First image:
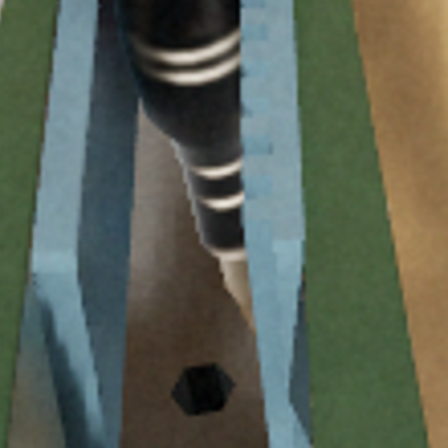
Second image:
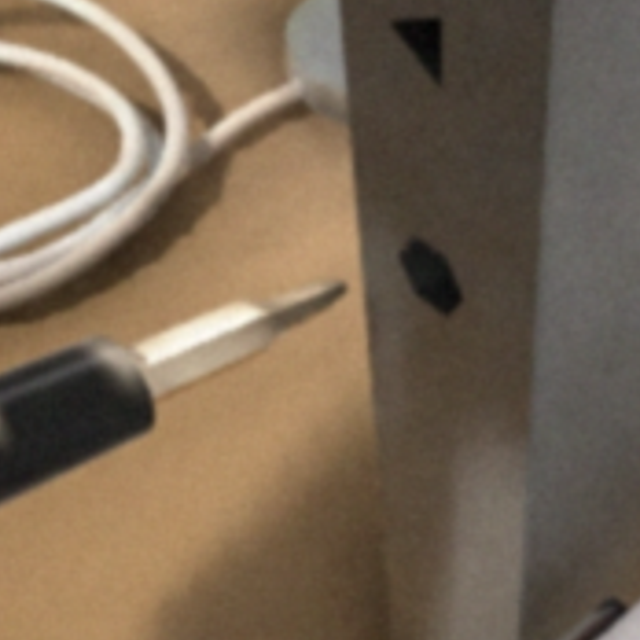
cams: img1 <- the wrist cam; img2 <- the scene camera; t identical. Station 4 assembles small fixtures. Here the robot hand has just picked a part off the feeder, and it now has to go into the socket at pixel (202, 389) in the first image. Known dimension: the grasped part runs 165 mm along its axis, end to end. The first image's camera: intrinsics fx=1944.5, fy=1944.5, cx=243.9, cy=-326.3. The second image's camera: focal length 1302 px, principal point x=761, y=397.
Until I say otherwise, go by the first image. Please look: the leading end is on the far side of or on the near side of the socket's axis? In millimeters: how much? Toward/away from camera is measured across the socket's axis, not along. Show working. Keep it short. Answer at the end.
The first image: leading end at x=257, y=331, socket at x=202, y=389
The second image: leading end at x=344, y=286, socket at x=430, y=276
Let g be the gap along the axis, d the offset away from the first image's camera, and s the offset to the right in the first image
s ≈ 6.6 mm
In the first image it looks 4.0 mm out along the axis: 0.66 g + 0.75 d - 0.02 s = 4.0
In the second image it looks -2.9 mm across the axis (down is positive): 0.66 d - 0.75 s = -2.9
Solving: g = 2.7 mm, d = 3.1 mm
=> Far side, 3.1 mm

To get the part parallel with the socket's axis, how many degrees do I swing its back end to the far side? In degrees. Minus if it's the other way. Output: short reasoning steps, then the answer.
Leading end at x=257, y=331
30 mm back along its center line: x=220, y=157
If it were straight, that would be at x=213, y=109
The difference has a component of 43.4 px to the near side
At about 7.48 px/mm, that's 43.4 / 7.48 = 5.8 mm
Its back end leans asin(5.8 / 30) = 11° that way, so its leading end points to the far side
=> 11

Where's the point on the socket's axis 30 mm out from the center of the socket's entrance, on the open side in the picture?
x=153, y=169

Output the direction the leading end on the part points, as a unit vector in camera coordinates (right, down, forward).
[0.12, 0.75, 0.65]

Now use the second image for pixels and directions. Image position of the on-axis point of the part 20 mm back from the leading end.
x=98, y=395

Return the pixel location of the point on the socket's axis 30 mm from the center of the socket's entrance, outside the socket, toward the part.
x=52, y=528

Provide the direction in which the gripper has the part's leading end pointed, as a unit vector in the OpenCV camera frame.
[0.54, -0.41, 0.73]

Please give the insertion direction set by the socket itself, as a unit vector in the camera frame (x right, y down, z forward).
[0.58, -0.55, 0.60]

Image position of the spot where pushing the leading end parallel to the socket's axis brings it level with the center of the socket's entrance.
x=371, y=269

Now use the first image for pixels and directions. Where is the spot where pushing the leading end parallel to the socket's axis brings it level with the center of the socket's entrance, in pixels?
x=261, y=349
